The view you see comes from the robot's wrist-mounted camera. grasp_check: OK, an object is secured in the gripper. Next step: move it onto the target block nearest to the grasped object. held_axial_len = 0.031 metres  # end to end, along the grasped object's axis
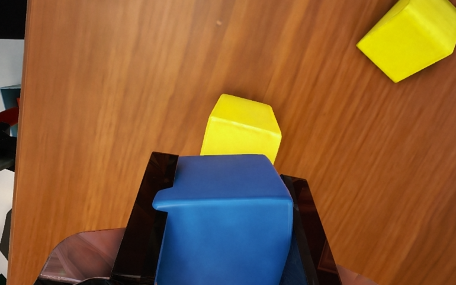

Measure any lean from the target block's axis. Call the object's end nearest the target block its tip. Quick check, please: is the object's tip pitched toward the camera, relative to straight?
No
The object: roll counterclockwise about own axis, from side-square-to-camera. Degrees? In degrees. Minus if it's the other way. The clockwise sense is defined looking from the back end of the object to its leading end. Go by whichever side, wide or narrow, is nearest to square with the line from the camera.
-4
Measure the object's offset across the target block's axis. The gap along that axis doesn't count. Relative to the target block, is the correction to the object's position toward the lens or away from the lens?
Toward the lens
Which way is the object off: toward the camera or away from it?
Away from the camera, 3.6 mm.
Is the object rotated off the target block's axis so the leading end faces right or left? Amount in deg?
7° left
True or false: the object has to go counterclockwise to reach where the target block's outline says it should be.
False.
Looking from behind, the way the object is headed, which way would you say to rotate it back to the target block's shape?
Clockwise.
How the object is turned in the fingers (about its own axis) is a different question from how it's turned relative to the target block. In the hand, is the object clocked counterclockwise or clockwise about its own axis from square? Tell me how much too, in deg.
13° counterclockwise
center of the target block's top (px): (236, 160)
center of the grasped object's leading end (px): (217, 199)
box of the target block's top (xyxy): [193, 115, 284, 201]
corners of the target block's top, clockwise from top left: (208, 115), (284, 134), (262, 201), (193, 183)
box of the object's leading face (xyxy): [166, 152, 267, 241]
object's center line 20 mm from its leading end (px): (220, 235)
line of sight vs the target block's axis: 21°
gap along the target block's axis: 27.5 mm
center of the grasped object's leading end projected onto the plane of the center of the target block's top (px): (223, 166)
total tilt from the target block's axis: 8°
